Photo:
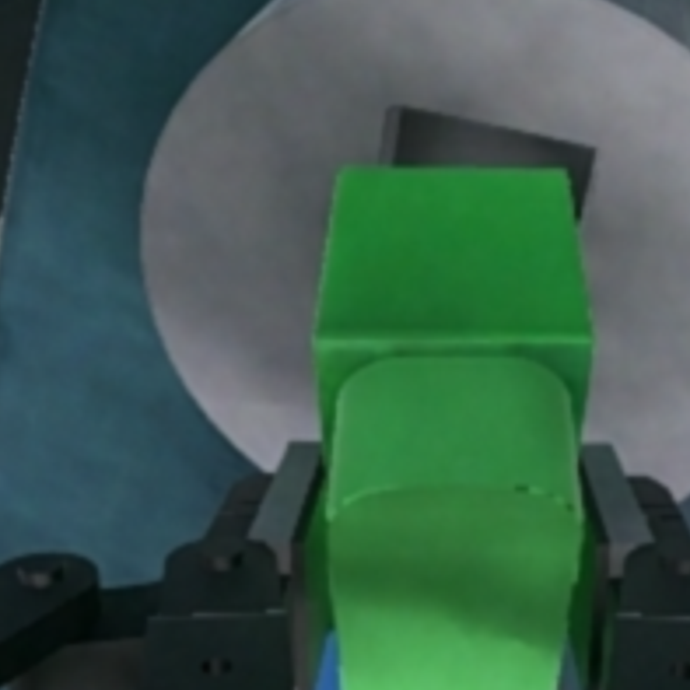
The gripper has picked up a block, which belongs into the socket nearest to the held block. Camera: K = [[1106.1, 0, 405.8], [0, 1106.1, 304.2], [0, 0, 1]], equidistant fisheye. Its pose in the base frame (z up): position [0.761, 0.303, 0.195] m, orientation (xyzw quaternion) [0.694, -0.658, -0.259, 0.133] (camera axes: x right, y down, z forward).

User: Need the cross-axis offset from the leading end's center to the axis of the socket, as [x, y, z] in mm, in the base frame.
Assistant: [-1.6, 0.1, 0.0]
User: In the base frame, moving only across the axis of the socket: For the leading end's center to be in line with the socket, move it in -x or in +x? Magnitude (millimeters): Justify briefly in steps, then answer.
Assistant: Move right ≈ 0.2 mm, along [-0.20, -0.98, 0.00]
Move away from the camera ≈ 1.6 mm, along [-0.98, 0.20, 0.00]
x: 0.2 × -0.2 + 1.6 × -0.98 = -1.6 mm
Final answer: -x, 1.6 mm
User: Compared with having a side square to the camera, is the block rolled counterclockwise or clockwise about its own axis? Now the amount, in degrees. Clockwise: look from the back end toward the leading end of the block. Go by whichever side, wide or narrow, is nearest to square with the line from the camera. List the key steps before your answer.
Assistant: Across its leading end, its midline runs from [345, 338] to [553, 340]
Square to the camera, that would run from [345, 339] to [554, 338]
So it's rolled about 1° clockwise
Final answer: Clockwise, 1 degree
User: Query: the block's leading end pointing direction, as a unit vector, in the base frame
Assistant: [0.12, 0.16, -0.98]
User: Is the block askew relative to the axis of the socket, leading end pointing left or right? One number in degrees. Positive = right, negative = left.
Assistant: -10
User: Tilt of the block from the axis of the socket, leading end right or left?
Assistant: Left
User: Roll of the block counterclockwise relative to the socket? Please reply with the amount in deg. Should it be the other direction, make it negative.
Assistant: +8
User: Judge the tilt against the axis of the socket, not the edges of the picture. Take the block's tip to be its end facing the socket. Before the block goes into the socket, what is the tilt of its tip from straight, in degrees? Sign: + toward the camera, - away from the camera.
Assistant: +5°
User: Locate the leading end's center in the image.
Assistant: [450, 339]
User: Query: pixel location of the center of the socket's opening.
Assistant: [460, 305]
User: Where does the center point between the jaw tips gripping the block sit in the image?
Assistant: [450, 523]
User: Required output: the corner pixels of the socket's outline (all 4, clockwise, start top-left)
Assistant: [385, 102], [606, 148], [521, 473], [340, 432]
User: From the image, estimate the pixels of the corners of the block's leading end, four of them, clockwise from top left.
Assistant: [335, 163], [570, 165], [539, 477], [354, 475]
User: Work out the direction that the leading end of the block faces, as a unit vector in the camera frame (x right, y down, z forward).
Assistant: [0.03, -0.64, 0.77]
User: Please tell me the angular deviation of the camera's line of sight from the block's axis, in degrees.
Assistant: 41 degrees
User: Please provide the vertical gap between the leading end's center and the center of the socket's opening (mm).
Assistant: 12.7 mm
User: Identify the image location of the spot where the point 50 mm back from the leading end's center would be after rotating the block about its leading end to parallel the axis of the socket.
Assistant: [386, 566]
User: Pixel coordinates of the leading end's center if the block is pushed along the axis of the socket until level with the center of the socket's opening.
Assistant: [461, 297]
